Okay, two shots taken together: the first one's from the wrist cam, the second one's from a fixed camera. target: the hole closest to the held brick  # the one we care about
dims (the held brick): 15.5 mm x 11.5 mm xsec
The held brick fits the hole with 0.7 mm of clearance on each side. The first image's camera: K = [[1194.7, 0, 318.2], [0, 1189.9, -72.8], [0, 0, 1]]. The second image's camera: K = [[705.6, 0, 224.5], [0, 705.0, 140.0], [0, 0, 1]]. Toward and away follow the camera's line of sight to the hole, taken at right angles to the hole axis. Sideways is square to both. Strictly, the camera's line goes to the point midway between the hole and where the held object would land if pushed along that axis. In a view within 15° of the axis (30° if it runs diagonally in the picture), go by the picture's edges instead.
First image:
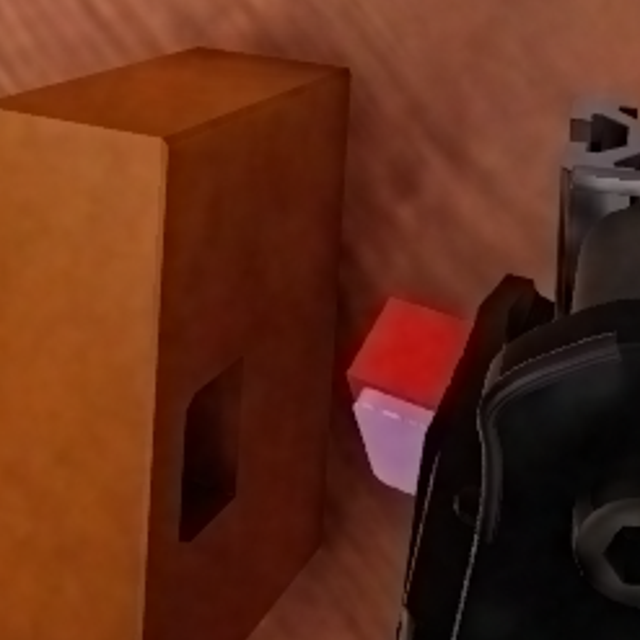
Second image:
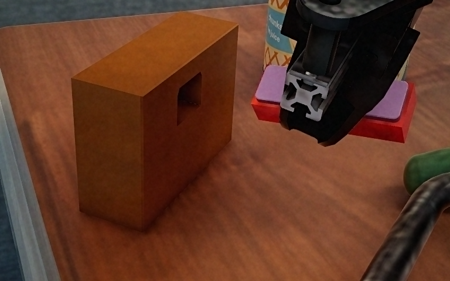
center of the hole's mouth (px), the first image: [212, 450]
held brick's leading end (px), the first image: [378, 389]
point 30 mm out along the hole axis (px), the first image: [475, 528]
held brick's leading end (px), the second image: [261, 90]
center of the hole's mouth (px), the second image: [189, 97]
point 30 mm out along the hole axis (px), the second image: [276, 120]
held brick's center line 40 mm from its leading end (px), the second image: [383, 107]
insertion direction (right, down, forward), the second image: [-0.91, -0.25, 0.34]
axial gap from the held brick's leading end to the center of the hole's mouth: 20 mm
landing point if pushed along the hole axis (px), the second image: [207, 77]
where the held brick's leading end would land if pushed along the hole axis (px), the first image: [208, 345]

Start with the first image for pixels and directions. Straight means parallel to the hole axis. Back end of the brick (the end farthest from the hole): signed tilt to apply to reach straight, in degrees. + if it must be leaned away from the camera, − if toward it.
5.0°

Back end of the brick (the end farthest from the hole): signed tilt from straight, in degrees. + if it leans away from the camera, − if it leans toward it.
-5.0°

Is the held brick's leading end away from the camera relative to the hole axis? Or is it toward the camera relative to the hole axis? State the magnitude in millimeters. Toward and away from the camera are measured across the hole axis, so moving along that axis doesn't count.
toward, 8 mm

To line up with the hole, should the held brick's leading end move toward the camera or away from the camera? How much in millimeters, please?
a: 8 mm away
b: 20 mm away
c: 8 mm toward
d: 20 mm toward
a

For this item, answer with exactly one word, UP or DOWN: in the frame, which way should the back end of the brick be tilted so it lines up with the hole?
UP

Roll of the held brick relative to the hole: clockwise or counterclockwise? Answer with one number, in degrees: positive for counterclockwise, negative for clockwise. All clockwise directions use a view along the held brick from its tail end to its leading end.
33.0

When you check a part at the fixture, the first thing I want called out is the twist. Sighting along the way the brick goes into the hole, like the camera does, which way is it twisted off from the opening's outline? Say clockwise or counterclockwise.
counterclockwise

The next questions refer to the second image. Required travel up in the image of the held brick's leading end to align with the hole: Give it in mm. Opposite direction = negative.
-8

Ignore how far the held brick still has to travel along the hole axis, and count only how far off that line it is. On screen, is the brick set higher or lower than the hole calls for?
higher

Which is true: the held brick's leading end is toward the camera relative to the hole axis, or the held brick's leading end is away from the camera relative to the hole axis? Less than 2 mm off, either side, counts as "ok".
away

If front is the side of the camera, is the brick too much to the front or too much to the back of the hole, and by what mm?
Too much to the back, 10 mm.
